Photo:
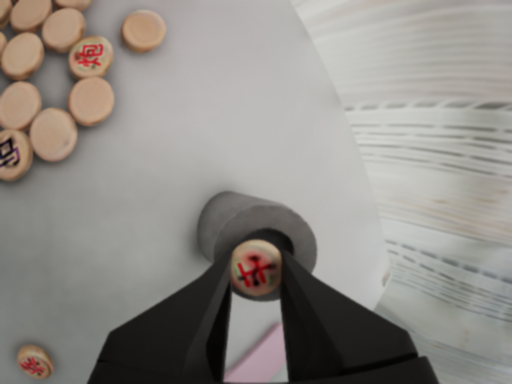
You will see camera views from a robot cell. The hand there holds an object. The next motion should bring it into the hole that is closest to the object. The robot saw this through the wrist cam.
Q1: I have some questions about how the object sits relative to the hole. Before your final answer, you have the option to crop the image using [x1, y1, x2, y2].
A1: [150, 170, 310, 330]
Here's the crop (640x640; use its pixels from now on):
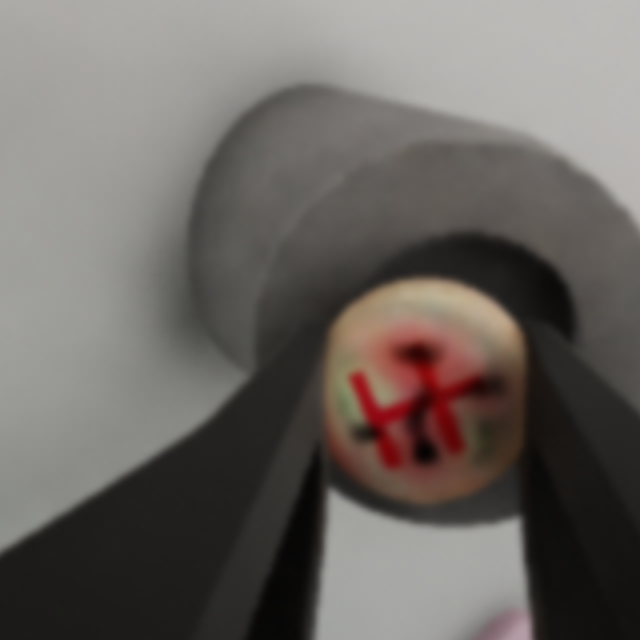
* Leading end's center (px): x=424, y=378
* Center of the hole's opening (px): x=463, y=348
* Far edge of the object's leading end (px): x=438, y=473
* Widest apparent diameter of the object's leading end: 210 px
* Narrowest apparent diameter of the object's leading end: 197 px
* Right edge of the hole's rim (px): x=582, y=329
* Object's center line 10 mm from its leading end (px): x=425, y=403
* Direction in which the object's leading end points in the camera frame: [-0.01, 0.00, 1.00]
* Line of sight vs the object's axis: 17°
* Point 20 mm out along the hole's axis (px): x=477, y=414
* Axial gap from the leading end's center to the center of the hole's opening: 4 mm
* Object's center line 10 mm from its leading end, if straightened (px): x=427, y=411
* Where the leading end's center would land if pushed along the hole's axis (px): x=422, y=366
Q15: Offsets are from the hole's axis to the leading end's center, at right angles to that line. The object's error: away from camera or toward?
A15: Away from the camera.
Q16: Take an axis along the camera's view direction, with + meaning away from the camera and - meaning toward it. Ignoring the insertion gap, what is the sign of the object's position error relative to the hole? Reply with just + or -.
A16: +
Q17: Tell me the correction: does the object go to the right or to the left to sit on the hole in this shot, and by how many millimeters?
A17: To the right, 5 millimeters
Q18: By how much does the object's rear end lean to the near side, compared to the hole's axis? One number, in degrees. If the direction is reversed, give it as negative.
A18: +6
